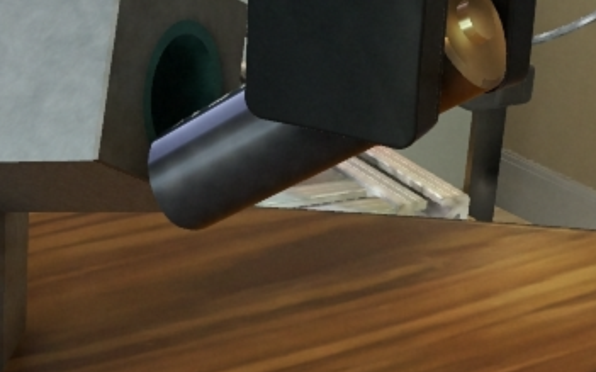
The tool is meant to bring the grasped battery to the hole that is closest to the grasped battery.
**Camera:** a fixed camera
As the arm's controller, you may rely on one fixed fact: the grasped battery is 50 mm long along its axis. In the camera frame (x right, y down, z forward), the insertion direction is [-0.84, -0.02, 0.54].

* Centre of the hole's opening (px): (183, 93)
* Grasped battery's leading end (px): (181, 182)
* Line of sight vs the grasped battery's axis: 51.1°
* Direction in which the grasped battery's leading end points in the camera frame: [-0.71, 0.35, 0.61]
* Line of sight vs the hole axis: 54.5°
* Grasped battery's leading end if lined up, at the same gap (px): (215, 92)
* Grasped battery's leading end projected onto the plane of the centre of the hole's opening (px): (147, 182)
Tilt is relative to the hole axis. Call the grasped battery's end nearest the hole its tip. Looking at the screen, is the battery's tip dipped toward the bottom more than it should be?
Yes
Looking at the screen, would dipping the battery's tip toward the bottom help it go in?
No
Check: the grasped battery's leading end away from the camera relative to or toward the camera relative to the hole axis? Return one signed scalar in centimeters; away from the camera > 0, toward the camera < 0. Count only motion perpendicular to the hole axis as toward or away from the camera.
-0.83
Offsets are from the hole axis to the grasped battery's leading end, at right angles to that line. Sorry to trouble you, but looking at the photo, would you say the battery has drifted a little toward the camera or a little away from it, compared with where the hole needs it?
toward
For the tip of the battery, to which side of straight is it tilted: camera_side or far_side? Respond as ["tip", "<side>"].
["tip", "far_side"]
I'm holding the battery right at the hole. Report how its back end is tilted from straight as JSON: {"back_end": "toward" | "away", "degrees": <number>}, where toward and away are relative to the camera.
{"back_end": "toward", "degrees": 6.3}
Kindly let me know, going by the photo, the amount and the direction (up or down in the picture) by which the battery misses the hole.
Down, 11.3 mm
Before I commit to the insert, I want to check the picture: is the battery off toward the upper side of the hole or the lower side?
It's off toward the lower side in the picture.
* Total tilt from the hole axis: 22.8°
